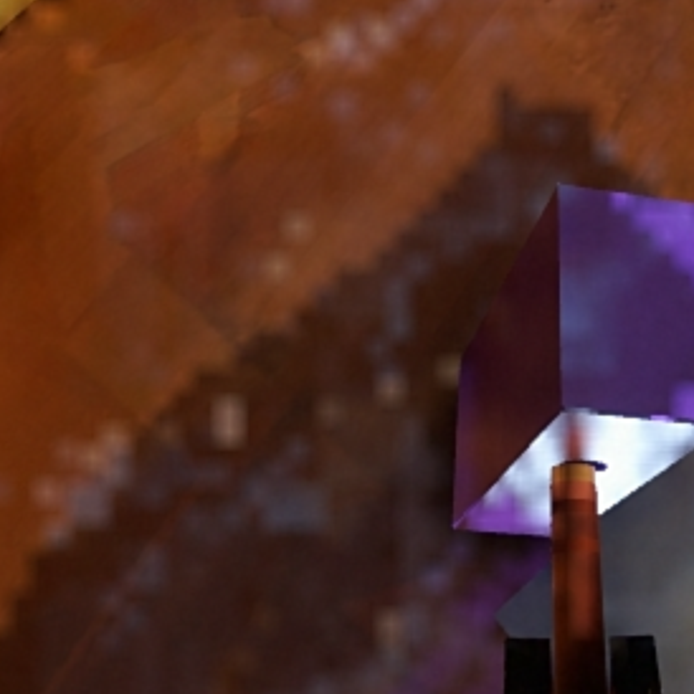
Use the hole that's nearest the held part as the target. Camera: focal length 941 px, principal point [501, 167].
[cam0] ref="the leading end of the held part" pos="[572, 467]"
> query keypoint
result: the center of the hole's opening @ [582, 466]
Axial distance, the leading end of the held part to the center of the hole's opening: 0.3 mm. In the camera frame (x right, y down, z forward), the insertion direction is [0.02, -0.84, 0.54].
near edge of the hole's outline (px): [582, 459]
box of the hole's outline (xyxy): [556, 459, 608, 473]
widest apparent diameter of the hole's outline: 52 px
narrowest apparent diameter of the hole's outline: 14 px
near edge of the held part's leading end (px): [572, 462]
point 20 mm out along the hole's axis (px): [585, 593]
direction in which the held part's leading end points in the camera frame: [0.00, -0.85, 0.53]
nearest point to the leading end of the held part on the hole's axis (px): [582, 468]
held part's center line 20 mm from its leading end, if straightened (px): [575, 595]
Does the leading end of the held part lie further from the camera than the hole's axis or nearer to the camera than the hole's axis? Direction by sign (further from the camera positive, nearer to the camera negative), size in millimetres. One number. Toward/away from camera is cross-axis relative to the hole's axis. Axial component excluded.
-0.5
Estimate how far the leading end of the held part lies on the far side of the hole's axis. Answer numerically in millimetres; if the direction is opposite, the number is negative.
-0.5
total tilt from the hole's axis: 1 deg
